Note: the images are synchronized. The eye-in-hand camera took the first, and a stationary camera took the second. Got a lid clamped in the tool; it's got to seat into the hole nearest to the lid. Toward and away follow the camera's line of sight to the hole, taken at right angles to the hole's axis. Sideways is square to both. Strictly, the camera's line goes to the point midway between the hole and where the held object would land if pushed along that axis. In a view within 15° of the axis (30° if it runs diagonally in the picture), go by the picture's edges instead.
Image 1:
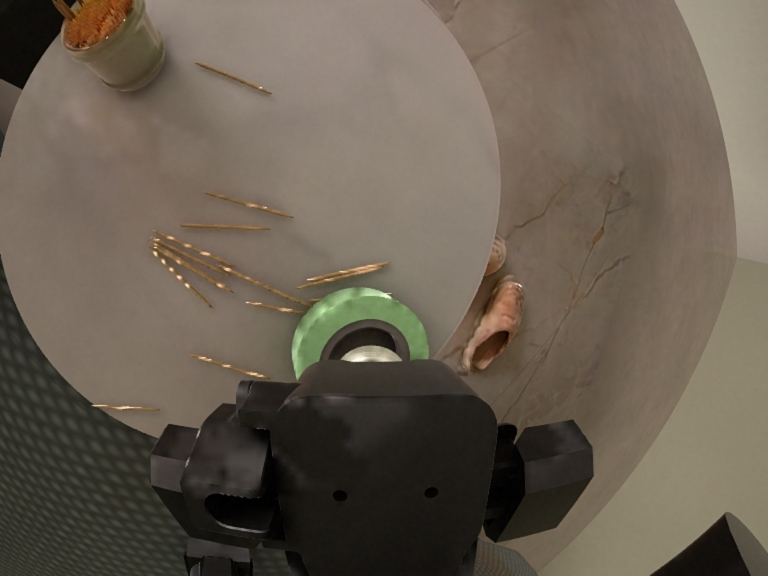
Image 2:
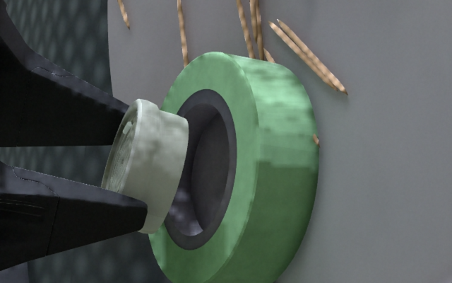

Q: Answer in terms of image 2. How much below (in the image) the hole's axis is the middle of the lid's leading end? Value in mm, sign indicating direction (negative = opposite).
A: 4.1
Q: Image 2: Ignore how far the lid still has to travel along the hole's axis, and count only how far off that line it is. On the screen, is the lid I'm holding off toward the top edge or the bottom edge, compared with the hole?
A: bottom
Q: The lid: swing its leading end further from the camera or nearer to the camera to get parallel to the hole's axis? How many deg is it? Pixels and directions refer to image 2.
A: Further, 14°
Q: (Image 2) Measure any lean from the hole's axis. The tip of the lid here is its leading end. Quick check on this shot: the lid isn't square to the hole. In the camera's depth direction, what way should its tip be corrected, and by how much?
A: Away from the camera, 14°
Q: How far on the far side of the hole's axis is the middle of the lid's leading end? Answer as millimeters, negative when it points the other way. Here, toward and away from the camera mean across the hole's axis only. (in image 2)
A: 3.4
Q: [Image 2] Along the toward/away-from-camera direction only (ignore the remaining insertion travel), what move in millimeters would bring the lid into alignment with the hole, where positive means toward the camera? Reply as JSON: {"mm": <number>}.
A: {"mm": 3.4}
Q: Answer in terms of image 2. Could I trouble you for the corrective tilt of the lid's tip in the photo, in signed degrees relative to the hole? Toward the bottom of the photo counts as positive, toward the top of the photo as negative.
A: -9°
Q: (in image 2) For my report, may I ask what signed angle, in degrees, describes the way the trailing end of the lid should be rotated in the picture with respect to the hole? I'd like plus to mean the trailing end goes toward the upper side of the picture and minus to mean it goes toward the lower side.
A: -9°
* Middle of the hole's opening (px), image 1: [366, 364]
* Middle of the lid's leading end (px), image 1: [370, 378]
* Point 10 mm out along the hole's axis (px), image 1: [370, 371]
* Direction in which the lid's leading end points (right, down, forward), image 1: [-0.06, -0.25, 0.97]
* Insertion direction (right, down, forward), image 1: [-0.34, -0.21, 0.92]
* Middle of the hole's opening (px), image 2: [195, 169]
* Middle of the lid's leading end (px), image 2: [167, 175]
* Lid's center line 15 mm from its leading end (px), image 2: [130, 165]
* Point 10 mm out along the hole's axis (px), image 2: [172, 166]
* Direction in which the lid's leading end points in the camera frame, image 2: [0.92, 0.28, 0.25]
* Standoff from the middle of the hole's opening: 10.2 mm
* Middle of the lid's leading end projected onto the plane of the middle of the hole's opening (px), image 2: [190, 178]
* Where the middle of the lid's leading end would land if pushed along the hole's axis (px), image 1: [366, 371]
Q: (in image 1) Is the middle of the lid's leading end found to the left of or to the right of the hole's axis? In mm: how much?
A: Left, 2.7 mm
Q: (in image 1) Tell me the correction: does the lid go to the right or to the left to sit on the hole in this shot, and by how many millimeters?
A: To the right, 2.7 millimeters
